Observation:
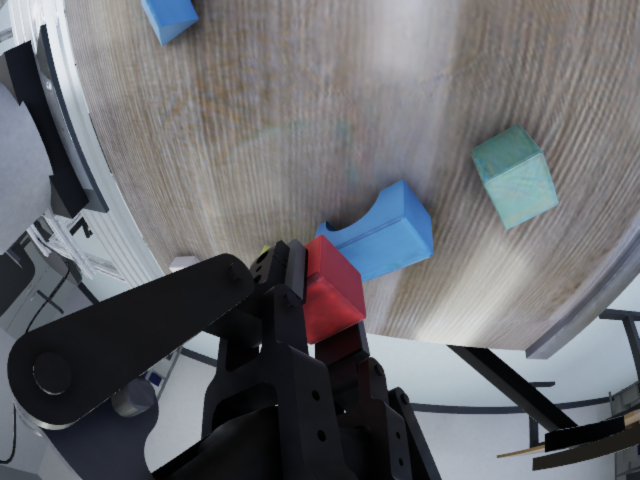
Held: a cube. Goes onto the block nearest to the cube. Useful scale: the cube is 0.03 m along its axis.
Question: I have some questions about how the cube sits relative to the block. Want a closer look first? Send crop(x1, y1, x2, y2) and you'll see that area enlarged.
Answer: crop(180, 120, 490, 430)
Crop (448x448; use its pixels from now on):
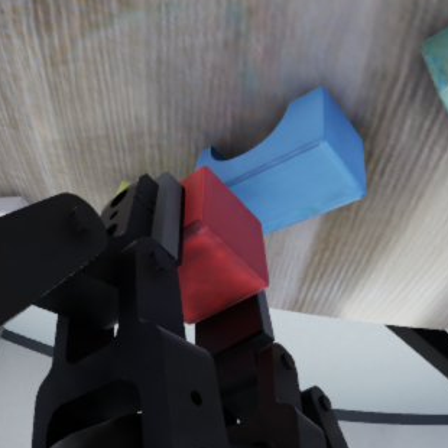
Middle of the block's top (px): (271, 202)
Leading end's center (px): (199, 216)
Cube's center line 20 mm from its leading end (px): (195, 257)
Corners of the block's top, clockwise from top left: (182, 205), (322, 138), (367, 198), (233, 247)
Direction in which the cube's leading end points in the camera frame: [0.04, -0.51, 0.86]
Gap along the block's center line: 14 mm
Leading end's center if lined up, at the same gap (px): (266, 234)
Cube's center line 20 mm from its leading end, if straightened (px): (183, 267)
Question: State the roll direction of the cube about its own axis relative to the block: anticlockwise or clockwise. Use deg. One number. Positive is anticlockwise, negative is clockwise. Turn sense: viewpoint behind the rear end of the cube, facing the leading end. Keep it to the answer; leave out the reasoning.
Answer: -1
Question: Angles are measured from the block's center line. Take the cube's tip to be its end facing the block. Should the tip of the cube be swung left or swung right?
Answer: It should be swung right.
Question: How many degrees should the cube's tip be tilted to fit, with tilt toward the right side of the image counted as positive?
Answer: 9°
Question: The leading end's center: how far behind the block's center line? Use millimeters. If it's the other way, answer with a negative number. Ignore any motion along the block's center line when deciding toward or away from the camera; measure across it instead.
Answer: -2
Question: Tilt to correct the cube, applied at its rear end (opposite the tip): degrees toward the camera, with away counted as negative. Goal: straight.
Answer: -15°
